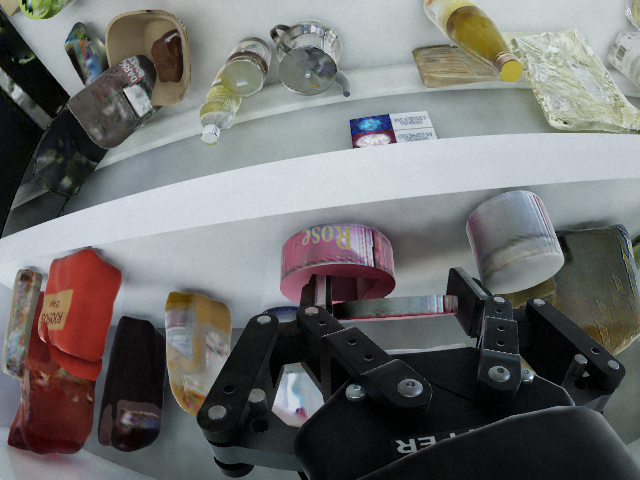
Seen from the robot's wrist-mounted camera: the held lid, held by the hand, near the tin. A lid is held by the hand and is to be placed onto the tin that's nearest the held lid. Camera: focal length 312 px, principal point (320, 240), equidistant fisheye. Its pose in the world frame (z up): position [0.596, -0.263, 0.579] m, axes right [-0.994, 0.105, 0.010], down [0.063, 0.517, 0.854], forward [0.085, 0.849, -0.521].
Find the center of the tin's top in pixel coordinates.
(337, 289)

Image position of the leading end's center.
(394, 302)

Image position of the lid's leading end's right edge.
(455, 298)

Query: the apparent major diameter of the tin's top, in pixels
117 px

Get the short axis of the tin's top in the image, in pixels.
45 px

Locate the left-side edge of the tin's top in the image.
(281, 293)

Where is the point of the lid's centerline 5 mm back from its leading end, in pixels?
(395, 312)

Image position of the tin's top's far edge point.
(343, 308)

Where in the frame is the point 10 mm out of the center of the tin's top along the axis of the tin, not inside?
(338, 306)

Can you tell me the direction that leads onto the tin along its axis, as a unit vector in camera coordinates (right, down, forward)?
[-0.01, -0.85, 0.52]

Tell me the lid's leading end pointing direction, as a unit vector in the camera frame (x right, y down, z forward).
[-0.01, -0.96, 0.28]

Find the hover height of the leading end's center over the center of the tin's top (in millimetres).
13.4 mm

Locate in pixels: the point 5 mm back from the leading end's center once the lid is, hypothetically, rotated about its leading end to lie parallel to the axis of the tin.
(395, 311)

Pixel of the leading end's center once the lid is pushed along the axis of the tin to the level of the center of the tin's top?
(392, 279)

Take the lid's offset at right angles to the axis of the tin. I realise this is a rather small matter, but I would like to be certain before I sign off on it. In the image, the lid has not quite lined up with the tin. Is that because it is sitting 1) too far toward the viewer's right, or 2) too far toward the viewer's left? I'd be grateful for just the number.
1

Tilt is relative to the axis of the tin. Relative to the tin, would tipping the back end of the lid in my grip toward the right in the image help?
Yes

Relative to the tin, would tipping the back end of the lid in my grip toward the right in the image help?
Yes

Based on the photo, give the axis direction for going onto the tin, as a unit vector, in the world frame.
[0.00, 0.00, -1.00]

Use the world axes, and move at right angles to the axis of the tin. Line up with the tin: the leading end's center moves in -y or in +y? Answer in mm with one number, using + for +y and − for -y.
9.9

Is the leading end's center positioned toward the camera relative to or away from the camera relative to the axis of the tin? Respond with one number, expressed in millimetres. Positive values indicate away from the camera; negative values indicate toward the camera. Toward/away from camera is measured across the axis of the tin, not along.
-8.3

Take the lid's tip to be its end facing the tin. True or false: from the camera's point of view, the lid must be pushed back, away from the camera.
True

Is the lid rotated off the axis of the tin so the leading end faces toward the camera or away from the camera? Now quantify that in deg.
toward, 15°

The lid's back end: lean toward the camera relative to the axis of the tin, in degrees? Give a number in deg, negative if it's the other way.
-15
